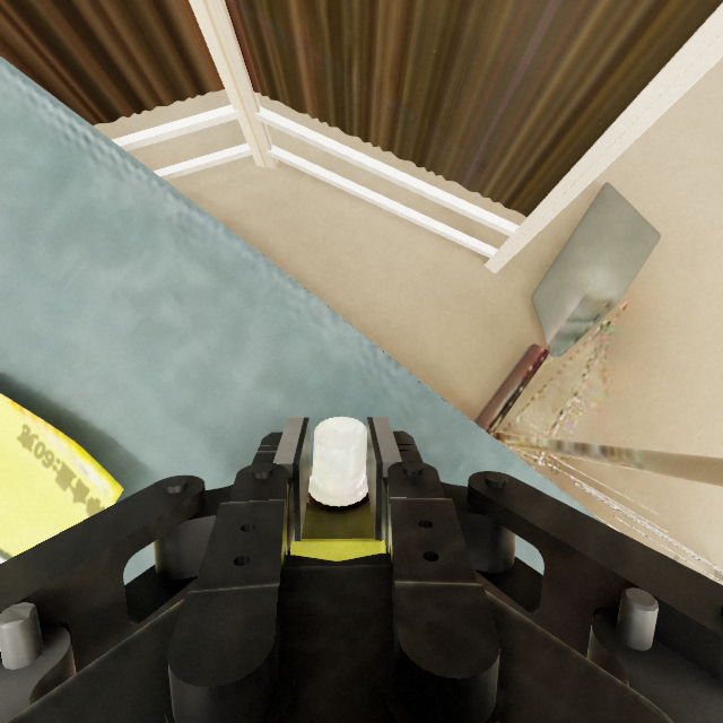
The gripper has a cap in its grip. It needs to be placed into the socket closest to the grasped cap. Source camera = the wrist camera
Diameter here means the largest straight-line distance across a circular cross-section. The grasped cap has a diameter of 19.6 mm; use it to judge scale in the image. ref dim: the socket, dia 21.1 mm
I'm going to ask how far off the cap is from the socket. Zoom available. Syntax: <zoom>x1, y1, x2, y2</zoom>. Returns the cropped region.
<zoom>230, 410, 410, 590</zoom>
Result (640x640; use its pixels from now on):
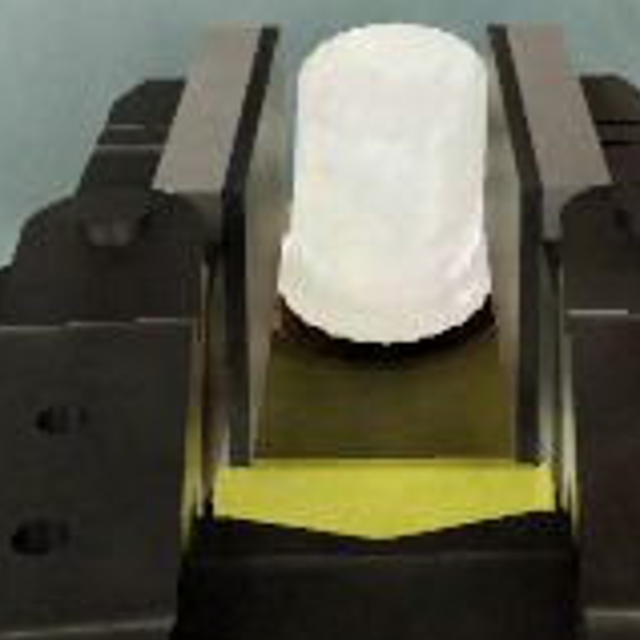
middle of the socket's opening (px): (388, 308)
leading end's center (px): (385, 281)
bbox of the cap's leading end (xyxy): [276, 220, 494, 349]
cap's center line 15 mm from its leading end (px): (385, 138)
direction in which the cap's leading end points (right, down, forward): [-0.02, 0.94, 0.35]
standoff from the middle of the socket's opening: 4.2 mm
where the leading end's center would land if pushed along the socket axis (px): (388, 323)
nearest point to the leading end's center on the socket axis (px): (385, 266)
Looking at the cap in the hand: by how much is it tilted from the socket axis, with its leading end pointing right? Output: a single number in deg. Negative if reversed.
-3.6
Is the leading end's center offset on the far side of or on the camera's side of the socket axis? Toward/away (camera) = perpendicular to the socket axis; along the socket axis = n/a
camera's side
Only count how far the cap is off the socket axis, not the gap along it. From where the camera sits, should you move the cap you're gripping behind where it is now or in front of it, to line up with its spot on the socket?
Behind
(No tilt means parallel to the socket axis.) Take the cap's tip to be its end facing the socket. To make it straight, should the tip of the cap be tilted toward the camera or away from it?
The tip should be tilted 10.8° toward the camera.
